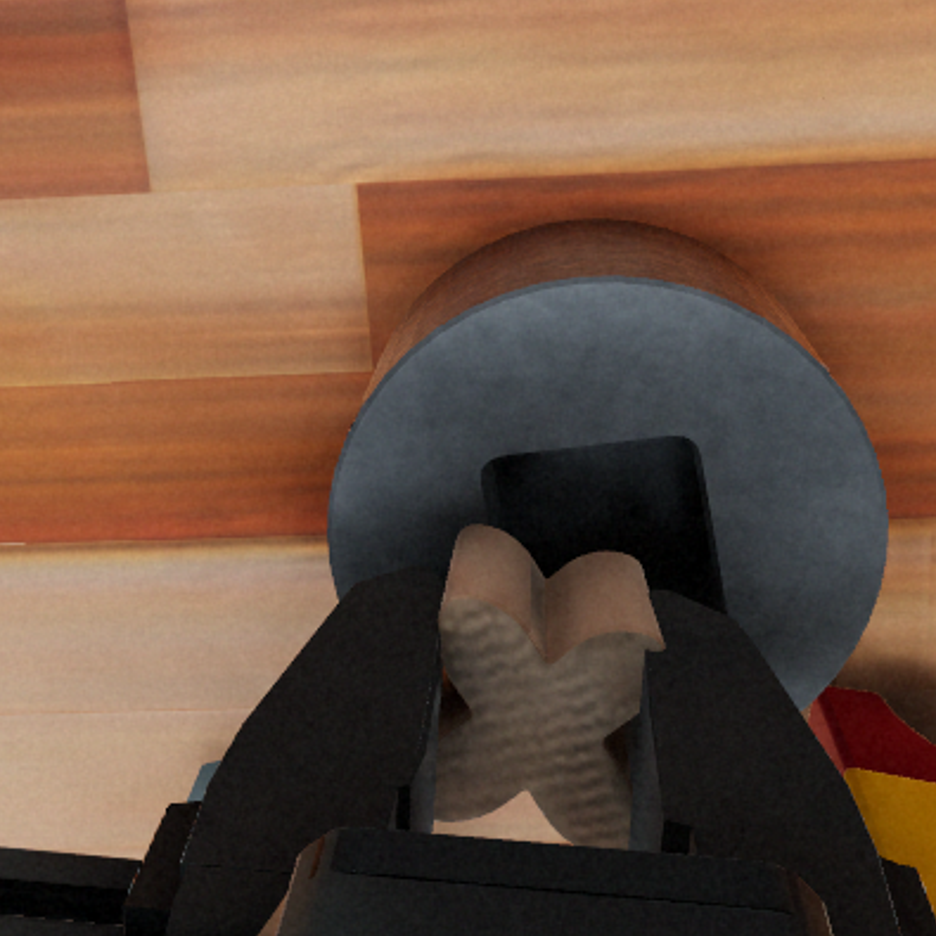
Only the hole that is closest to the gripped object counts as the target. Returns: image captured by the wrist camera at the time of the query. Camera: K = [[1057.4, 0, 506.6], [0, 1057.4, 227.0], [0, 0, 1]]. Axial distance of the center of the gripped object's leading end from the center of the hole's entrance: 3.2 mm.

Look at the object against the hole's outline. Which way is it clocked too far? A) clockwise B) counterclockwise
A

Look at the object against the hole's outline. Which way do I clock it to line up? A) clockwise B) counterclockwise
B

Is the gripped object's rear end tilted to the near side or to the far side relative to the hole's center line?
Near side

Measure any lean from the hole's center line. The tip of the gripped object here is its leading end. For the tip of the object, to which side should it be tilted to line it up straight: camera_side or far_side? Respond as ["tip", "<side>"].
["tip", "camera_side"]

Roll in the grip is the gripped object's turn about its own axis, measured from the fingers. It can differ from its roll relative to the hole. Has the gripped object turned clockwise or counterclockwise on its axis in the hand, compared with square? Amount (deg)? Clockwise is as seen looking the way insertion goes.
Clockwise, 5°

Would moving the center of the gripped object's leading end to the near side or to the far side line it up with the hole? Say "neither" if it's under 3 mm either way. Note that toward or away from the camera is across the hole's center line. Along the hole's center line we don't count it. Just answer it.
Near side

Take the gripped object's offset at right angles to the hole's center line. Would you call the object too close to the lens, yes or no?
No
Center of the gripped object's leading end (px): [538, 633]
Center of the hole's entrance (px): [605, 546]
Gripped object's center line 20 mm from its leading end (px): [538, 708]
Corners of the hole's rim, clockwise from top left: [476, 460], [700, 427], [729, 630], [515, 658]
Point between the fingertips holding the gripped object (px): [538, 656]
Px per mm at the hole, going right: 7.7
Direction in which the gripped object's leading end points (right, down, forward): [0.03, -0.03, 1.00]
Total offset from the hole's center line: 14 mm
